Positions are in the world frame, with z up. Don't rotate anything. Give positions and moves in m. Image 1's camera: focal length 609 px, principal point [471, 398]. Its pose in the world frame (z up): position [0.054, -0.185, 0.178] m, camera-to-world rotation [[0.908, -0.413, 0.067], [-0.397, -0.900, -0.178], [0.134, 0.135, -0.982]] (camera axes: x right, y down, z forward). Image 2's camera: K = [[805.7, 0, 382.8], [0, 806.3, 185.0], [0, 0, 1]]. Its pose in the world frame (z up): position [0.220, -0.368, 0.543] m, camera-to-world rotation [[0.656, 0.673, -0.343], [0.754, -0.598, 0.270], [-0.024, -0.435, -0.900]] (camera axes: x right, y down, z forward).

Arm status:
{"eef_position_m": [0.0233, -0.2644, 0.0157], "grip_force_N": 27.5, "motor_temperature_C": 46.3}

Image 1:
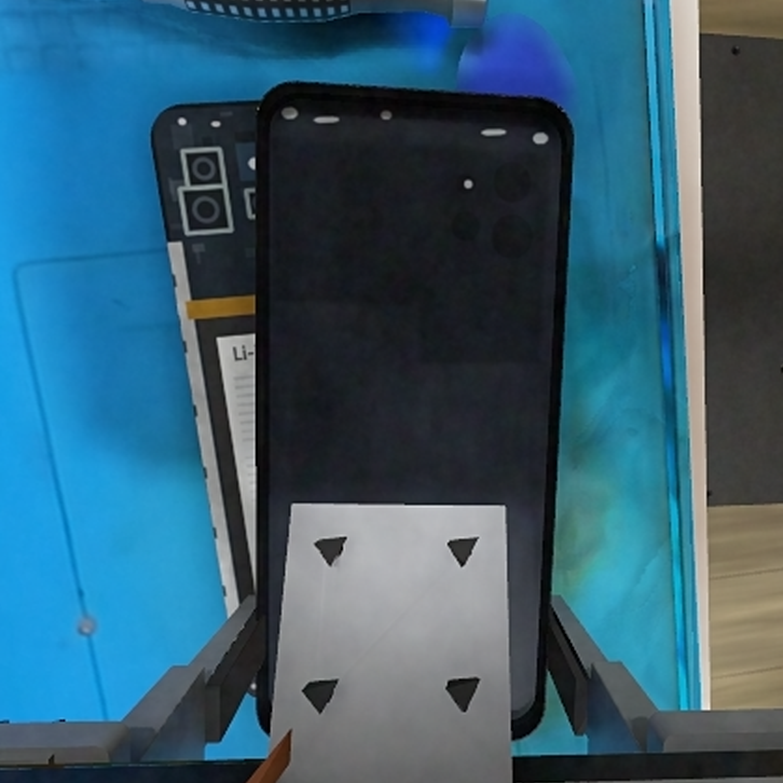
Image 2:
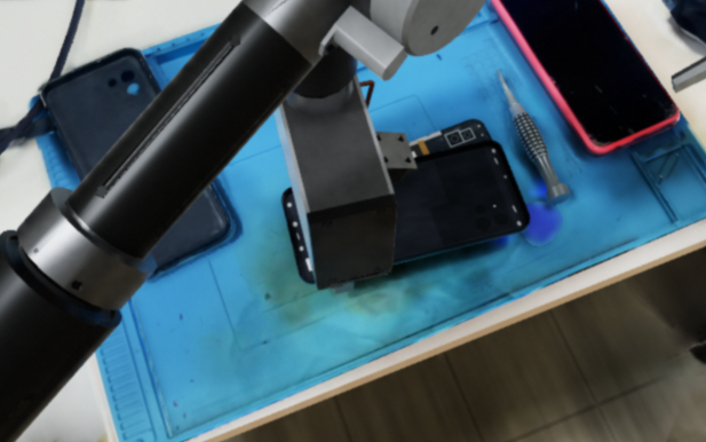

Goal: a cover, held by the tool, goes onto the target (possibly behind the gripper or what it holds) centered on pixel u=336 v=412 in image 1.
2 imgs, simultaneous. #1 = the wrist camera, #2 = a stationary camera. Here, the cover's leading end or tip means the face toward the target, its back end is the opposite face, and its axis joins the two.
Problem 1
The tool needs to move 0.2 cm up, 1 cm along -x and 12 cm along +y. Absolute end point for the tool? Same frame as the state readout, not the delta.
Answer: [0.0133, -0.1444, 0.0177]
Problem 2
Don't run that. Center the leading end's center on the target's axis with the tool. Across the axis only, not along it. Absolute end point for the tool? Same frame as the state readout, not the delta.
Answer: [0.0063, -0.2533, 0.0157]
